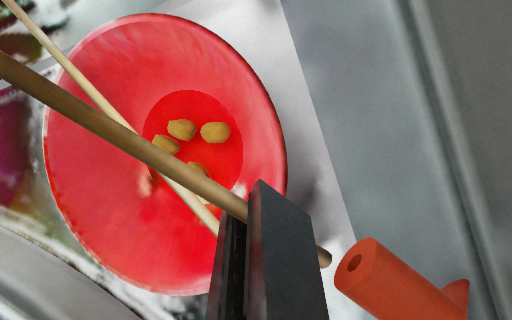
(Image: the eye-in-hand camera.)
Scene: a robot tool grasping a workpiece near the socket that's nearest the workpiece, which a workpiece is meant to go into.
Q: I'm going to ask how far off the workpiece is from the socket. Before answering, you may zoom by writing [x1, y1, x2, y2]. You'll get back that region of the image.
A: [310, 220, 410, 320]
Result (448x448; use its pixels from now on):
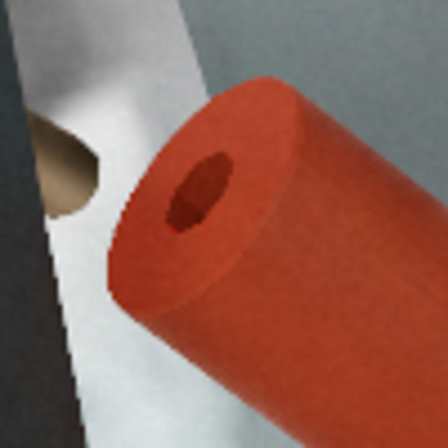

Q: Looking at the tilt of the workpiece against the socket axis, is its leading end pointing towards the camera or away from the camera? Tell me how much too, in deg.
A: away, 17.3°

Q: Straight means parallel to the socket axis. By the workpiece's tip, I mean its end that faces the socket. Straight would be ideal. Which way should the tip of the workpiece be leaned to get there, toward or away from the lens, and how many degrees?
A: Toward the lens, 17.3°

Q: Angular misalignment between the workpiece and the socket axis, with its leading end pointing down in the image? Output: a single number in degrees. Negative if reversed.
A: -4.3

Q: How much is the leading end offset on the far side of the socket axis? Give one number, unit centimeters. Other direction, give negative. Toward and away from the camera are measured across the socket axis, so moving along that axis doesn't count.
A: 0.36

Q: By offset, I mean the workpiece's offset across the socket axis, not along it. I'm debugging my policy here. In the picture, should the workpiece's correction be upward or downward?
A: Upward

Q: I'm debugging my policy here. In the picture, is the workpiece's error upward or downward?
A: Downward

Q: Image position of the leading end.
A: (78, 186)

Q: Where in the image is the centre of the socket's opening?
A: (199, 192)

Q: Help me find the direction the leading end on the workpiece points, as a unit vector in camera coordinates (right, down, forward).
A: [0.74, 0.50, 0.46]

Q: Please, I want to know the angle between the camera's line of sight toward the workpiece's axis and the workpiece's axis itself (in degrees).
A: 50.4°

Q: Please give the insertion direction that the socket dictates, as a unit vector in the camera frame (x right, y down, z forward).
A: [0.78, 0.60, 0.17]

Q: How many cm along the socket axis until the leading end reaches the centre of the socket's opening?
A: 0.68 cm

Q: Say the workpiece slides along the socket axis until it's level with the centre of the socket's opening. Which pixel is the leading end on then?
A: (143, 235)
